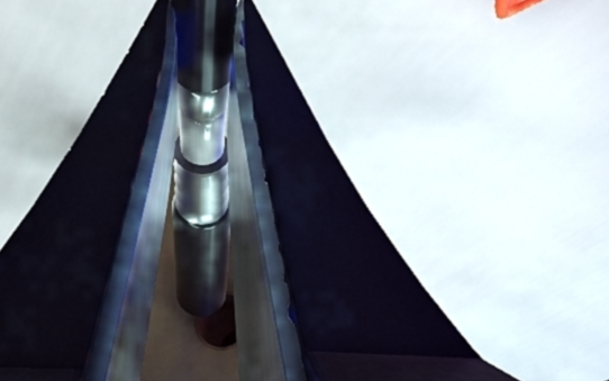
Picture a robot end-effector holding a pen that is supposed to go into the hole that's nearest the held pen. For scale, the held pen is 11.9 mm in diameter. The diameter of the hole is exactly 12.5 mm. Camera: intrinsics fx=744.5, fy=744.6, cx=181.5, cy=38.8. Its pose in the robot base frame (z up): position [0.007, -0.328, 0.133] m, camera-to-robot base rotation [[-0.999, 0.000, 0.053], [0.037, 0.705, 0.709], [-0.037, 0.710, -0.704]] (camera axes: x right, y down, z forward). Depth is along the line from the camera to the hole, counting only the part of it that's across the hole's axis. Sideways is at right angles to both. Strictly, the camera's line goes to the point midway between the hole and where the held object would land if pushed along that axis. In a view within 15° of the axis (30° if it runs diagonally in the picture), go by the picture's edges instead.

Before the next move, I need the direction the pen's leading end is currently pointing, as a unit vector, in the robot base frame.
[0.02, 1.00, 0.01]

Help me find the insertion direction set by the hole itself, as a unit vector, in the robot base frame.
[-0.26, 0.97, 0.00]

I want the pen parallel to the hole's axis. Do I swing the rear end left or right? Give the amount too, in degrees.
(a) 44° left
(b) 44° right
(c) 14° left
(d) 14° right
c

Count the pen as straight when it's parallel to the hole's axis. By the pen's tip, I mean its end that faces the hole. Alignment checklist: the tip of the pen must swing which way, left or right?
right

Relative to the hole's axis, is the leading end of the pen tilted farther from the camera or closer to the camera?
farther

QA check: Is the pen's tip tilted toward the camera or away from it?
The tip is tilted 8° away from the camera.

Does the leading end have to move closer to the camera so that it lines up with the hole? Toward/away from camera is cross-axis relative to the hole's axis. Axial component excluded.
yes

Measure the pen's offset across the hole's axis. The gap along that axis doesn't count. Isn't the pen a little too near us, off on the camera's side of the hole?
No

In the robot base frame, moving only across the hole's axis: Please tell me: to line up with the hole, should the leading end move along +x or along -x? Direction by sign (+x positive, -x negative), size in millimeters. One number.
-5

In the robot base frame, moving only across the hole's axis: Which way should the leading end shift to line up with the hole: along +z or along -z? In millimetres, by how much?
6 mm +z

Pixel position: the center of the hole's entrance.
(223, 320)

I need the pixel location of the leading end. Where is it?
(200, 294)

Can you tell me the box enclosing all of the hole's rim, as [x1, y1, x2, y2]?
[197, 294, 249, 346]

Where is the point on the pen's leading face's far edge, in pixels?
(189, 273)

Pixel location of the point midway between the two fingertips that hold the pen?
(203, 22)

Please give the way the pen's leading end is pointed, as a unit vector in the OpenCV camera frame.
[0.01, 0.71, 0.71]

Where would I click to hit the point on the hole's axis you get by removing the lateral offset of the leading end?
(221, 317)

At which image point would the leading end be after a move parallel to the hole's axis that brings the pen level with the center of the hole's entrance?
(202, 297)
